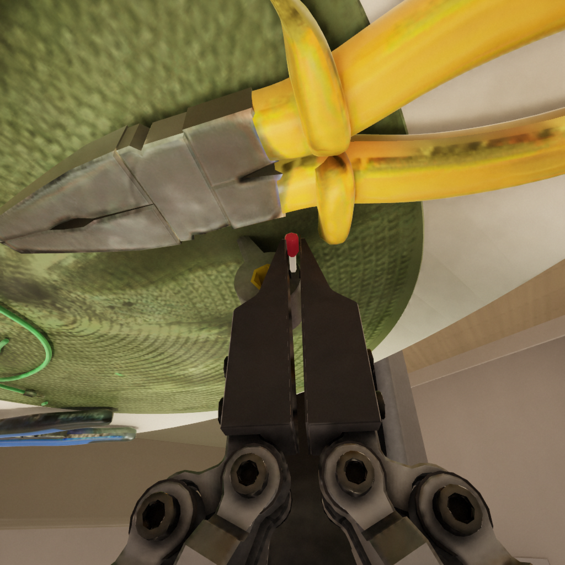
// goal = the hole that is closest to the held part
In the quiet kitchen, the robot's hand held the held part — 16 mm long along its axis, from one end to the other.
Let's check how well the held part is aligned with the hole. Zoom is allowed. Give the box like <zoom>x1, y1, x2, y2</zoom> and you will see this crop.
<zoom>220, 200, 360, 340</zoom>
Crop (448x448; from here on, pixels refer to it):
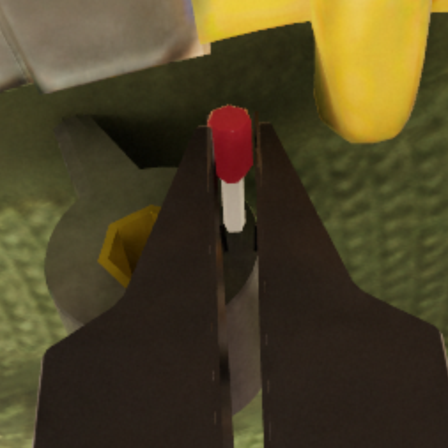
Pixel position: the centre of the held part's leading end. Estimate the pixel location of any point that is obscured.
(234, 227)
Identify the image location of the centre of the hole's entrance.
(151, 246)
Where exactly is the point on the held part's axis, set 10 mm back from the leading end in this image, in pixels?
(230, 159)
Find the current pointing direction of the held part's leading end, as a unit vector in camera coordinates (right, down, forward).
[0.06, 0.65, 0.75]
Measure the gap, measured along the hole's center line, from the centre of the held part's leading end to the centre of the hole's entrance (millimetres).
1.4
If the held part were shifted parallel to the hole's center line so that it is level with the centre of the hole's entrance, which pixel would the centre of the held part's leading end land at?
(235, 235)
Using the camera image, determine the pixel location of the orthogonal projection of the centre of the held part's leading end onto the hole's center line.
(148, 238)
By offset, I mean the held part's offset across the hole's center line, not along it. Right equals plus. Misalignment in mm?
9.3 mm
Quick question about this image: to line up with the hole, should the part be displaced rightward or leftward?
It should be displaced leftward.
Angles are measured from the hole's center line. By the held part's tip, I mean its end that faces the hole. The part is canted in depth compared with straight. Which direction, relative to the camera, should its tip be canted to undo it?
Away from the camera
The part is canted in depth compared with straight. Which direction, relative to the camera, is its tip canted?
Toward the camera
